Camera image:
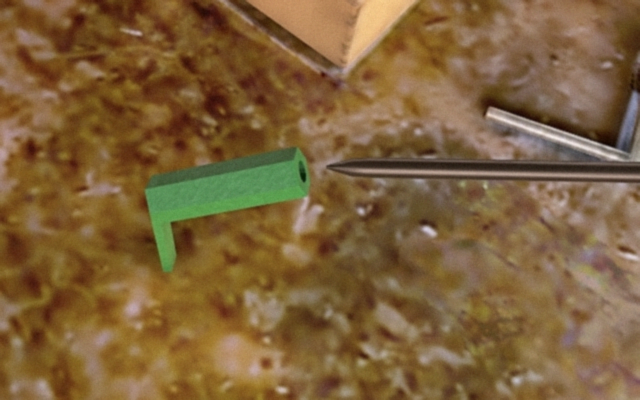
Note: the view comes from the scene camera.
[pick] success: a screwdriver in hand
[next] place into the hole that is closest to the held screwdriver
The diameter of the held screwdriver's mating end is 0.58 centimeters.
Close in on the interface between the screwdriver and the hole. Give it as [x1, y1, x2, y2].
[280, 80, 440, 240]
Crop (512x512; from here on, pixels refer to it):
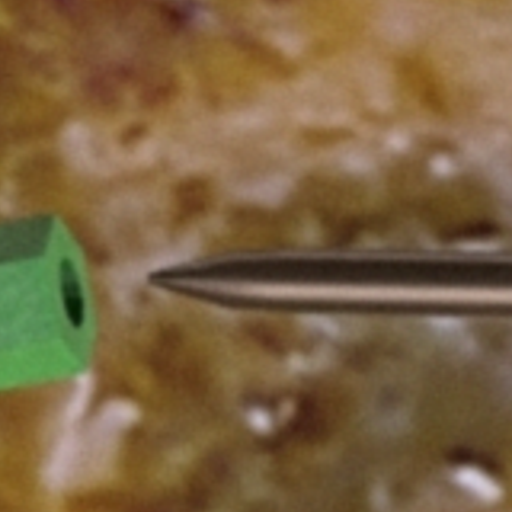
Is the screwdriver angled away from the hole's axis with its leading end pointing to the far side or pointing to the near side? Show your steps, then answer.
If it were straight, the screwdriver would be seen about 76° from end-on
It's seen about 83° from end-on
Its tail end leans 83 - 76 = 7° to the far side, so its leading end points to the near side
Answer: near side
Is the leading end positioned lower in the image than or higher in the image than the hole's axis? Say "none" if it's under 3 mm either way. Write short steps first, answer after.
Leading end at (148, 278), hole at (71, 292)
Gap along the axis ≈ 7.1 mm
Pushed straight in, it lands at (71, 293)
Its miss has a component of 0.7 px toward the bottom of the picture
Scale that way ≈ 11.33 px/mm
Offset = 0.7 / 11.33 = 0.1 mm
Answer: none
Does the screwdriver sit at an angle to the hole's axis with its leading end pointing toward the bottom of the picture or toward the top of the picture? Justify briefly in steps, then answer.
Leading end at (148, 278)
20 mm back along its center line: (377, 282)
If it were straight, that would be at (370, 235)
The difference has a component of 47.4 px toward the bottom of the picture
At about 11.6 px/mm, that's 47.4 / 11.6 = 4.1 mm
Its tail end leans asin(4.1 / 20) = 12° that way, so its leading end points toward the top of the picture
Answer: up
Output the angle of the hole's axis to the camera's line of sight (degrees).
74
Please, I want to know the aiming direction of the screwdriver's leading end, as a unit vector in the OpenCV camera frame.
[-0.99, -0.02, 0.12]
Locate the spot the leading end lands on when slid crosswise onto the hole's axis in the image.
(148, 278)
